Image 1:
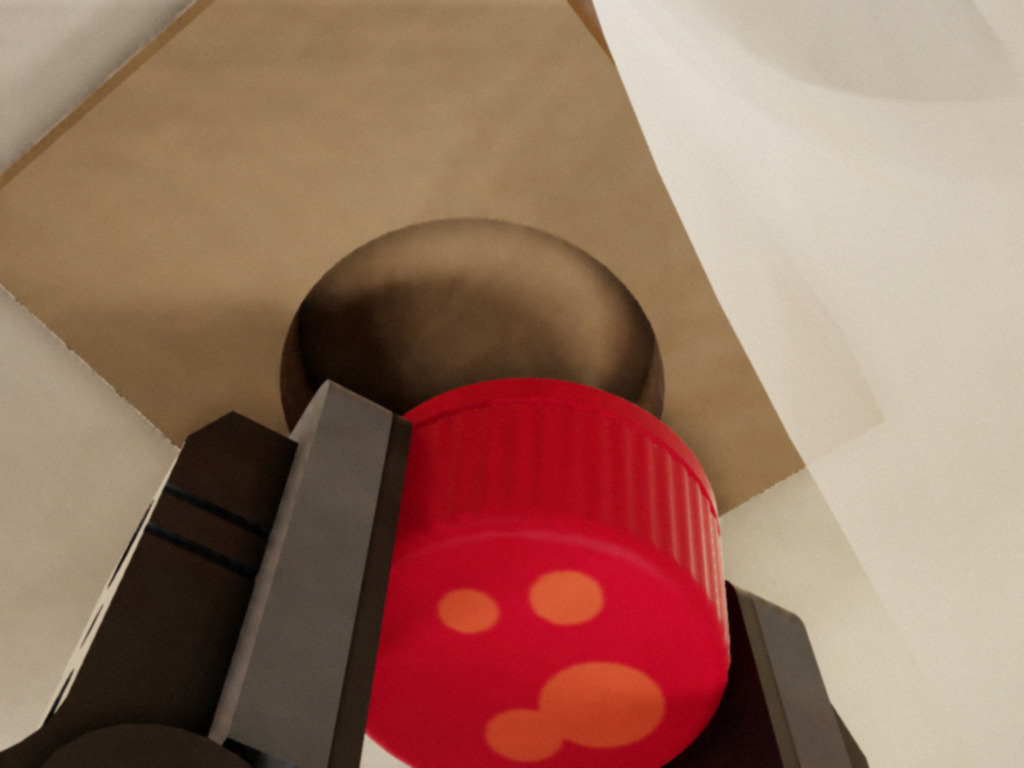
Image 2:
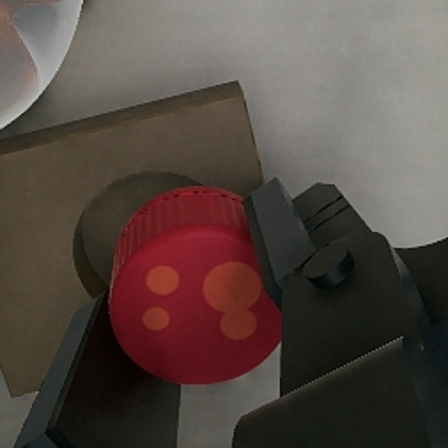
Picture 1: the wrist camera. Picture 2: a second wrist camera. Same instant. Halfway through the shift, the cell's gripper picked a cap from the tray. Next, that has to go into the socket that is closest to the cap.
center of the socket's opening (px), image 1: (472, 396)
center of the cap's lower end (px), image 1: (533, 527)
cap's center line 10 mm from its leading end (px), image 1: (525, 617)
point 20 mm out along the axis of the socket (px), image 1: (461, 542)
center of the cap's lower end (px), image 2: (197, 261)
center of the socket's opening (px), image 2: (156, 251)
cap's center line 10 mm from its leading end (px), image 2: (199, 292)
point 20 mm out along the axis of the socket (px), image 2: (147, 301)
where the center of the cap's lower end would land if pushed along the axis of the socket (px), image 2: (197, 240)
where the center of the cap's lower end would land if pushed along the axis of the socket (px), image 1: (532, 461)

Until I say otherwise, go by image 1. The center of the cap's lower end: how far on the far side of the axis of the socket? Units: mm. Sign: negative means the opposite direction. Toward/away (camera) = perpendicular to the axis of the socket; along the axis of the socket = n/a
6.4

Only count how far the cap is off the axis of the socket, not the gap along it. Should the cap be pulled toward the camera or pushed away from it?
pulled

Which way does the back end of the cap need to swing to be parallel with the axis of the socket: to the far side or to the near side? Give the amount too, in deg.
4° to the near side

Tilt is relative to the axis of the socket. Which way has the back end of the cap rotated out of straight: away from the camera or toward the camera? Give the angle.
Away from the camera, 4°

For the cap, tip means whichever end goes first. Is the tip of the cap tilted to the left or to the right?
The tip is tilted to the right.

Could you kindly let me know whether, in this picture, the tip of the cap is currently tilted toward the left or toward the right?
The tip is tilted toward the right.

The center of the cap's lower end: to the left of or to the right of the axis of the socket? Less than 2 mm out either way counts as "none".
right
